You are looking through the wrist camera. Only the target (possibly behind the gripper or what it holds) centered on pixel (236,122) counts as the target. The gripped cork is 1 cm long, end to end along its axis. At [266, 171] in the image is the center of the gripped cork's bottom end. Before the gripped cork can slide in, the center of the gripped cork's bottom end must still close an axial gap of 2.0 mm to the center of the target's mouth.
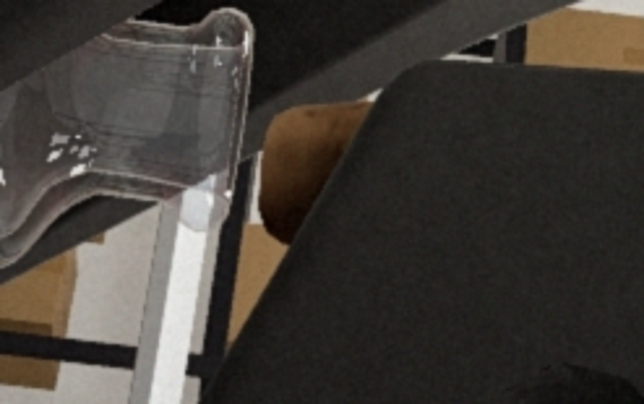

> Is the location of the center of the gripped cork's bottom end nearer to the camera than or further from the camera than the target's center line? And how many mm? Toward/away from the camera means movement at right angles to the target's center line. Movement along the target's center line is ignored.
Unclear from this view: probably between 16.0 mm nearer and 2.0 mm nearer. A closer look or another angle would help.

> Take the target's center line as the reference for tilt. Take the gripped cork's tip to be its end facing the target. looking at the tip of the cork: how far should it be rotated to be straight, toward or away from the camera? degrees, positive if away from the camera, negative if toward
-14°

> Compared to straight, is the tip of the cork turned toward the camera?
No
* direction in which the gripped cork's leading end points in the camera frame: [-0.97, -0.06, 0.22]
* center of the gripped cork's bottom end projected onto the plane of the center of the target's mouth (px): [218, 165]
